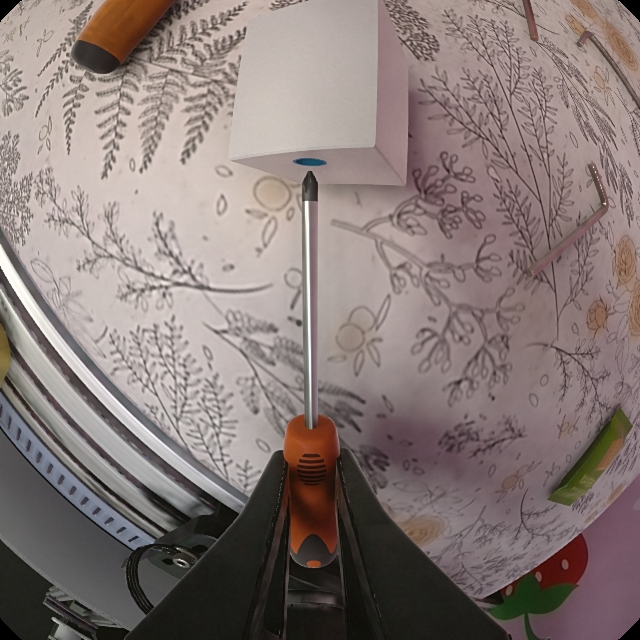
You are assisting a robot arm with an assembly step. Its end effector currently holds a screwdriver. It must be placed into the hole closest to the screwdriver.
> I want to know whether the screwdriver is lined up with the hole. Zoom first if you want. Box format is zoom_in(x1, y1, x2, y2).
zoom_in(230, 90, 390, 250)
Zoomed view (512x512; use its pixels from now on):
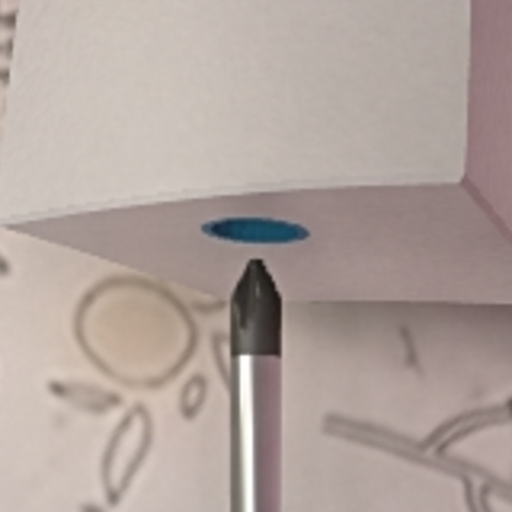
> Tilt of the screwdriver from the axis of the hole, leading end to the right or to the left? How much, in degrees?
left, 3°
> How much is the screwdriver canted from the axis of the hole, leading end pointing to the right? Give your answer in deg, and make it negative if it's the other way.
-3
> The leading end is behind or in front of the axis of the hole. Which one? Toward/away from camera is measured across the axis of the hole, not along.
behind
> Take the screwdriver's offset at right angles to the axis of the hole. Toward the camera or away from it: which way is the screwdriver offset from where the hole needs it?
Away
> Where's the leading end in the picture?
(256, 259)
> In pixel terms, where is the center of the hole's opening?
(255, 231)
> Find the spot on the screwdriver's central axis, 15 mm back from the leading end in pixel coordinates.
(255, 451)
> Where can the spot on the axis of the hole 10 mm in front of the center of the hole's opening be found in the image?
(246, 362)
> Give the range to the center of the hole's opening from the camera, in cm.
7.3 cm
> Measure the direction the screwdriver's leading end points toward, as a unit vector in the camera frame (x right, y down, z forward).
[0.01, -0.95, -0.30]
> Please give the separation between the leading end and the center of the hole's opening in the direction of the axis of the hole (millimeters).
1.5 mm
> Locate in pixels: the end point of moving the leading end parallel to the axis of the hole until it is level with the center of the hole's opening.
(257, 241)
